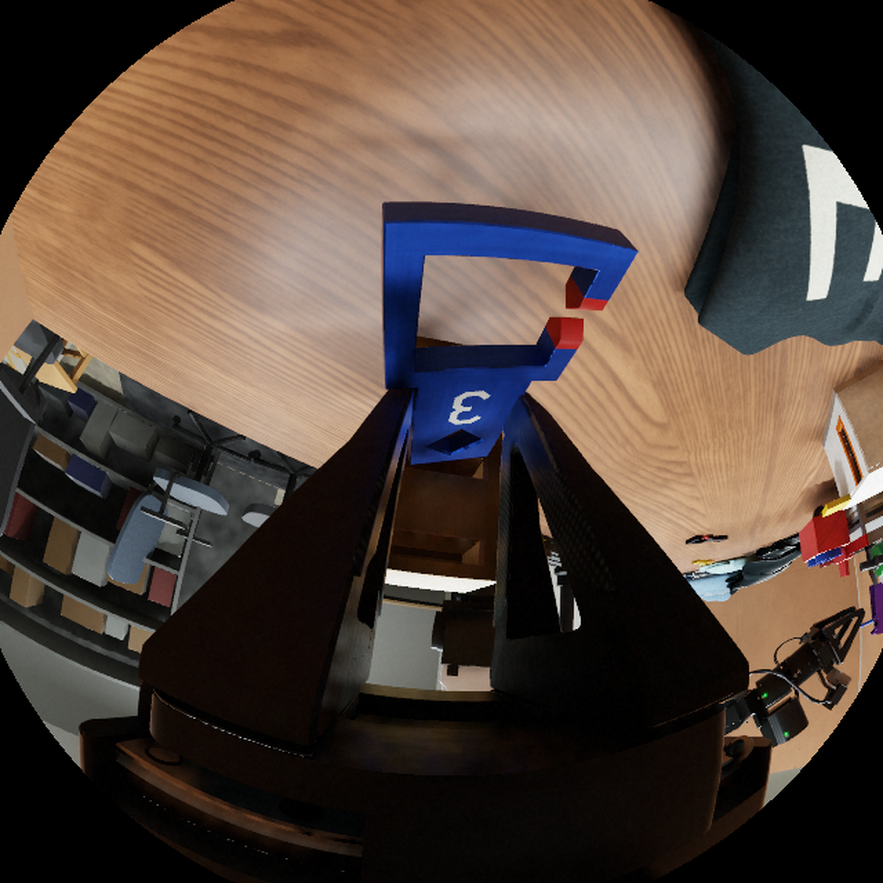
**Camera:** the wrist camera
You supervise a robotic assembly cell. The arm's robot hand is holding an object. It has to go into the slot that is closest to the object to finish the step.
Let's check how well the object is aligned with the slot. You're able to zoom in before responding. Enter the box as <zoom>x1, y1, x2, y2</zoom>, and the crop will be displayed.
<zoom>320, 160, 690, 530</zoom>
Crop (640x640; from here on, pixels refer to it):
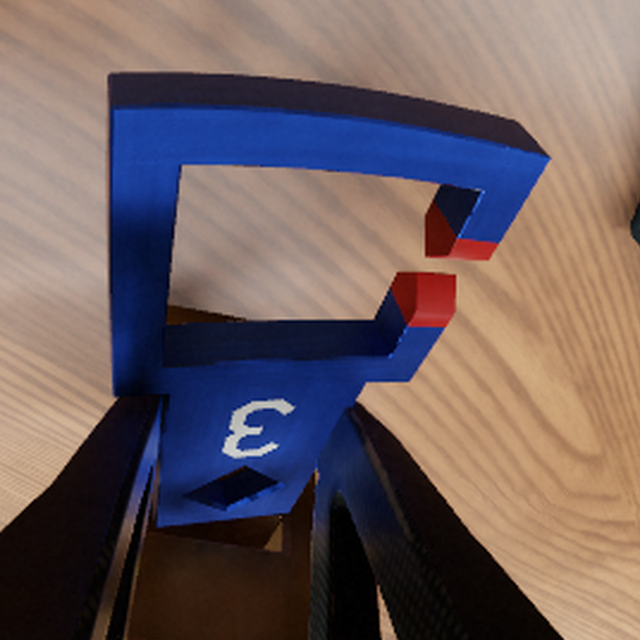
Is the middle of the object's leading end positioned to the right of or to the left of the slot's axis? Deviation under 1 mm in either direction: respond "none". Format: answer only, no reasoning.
none
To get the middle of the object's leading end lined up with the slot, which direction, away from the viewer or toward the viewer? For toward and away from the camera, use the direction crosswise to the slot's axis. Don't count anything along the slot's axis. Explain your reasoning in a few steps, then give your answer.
Leading end at [221, 504], slot at [213, 523]
Gap along the axis ≈ 2.5 mm
Pushed straight in, it lands at [218, 510]
Its miss has a component of 14.3 px away from the viewer
Scale that way ≈ 4.27 px/mm
Offset = 14.3 / 4.27 = 3.3 mm
So: toward
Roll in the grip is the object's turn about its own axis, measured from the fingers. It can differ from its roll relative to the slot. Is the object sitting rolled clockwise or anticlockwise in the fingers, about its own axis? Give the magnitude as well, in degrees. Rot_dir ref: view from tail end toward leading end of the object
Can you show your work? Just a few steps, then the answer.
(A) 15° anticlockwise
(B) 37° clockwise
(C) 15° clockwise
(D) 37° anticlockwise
Across its leading end, its midline runs from [152, 511] to [286, 497]
Square in the fingers, that would run from [152, 495] to [287, 513]
So it's rolled about 15° anticlockwise
So: A
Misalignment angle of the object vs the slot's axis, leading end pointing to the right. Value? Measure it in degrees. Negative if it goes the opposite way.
+1
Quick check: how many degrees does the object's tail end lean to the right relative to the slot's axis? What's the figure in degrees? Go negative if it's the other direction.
-1
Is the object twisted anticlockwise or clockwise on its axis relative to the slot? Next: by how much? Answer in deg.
anticlockwise, 15°
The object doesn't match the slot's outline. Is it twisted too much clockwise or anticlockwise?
anticlockwise
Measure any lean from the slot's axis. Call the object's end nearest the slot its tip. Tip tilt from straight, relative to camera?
4° away from the camera.
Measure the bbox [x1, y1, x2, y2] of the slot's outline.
[140, 494, 283, 552]
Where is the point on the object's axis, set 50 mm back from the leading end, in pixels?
[273, 348]
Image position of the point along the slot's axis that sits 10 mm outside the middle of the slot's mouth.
[222, 500]
